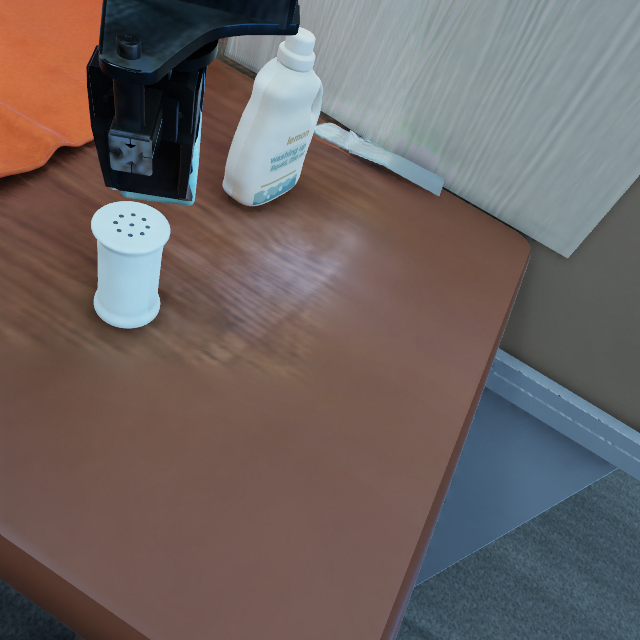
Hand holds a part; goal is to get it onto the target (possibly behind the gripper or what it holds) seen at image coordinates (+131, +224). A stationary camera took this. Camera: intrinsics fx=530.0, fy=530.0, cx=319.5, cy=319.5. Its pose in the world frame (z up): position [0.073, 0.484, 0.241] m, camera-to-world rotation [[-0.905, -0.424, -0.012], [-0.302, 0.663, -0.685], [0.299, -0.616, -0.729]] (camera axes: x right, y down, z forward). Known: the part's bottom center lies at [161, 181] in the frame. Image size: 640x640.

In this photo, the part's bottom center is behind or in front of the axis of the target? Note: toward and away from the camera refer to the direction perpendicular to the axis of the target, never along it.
in front
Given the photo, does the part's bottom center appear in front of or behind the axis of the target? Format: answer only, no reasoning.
in front
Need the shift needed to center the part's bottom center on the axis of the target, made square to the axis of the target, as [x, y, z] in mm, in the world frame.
[9.4, 2.1, 0.0]
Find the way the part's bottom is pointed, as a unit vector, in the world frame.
[-0.05, -0.06, -1.00]
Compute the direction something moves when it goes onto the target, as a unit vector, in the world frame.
[0.00, 0.00, -1.00]
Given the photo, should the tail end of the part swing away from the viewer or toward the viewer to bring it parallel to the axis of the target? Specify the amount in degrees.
away, 2 degrees
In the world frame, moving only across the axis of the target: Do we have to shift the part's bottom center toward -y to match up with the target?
no
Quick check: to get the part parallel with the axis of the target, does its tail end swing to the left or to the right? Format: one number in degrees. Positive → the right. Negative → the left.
+4
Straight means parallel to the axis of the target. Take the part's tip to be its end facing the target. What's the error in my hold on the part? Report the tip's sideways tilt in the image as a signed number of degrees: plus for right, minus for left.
4°
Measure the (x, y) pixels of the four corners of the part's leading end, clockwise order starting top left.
[130, 155], [198, 165], [193, 208], [119, 199]
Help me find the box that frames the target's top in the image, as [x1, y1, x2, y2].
[90, 199, 170, 251]
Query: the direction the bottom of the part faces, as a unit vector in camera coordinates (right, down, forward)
[-0.23, 0.60, 0.77]
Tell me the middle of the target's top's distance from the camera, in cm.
22.5 cm
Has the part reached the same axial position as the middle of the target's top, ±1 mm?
no
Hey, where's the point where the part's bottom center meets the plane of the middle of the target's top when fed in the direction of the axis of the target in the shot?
[156, 232]
